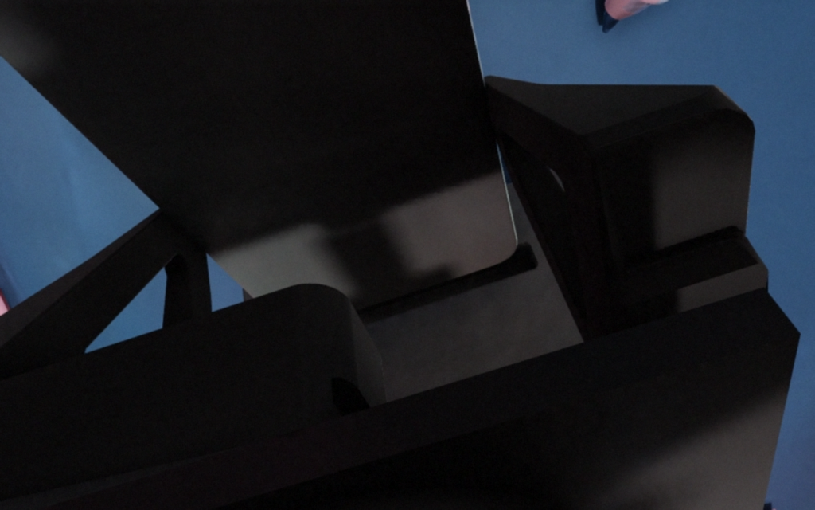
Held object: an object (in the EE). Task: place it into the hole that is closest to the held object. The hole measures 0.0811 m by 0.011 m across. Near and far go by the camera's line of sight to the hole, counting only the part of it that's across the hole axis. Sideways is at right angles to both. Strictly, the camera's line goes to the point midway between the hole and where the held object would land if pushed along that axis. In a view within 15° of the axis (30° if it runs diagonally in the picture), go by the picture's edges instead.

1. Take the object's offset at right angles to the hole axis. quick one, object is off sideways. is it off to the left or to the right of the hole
to the left
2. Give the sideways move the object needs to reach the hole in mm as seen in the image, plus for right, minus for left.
+4.7 mm
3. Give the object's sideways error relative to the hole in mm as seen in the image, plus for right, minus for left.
-4.7 mm
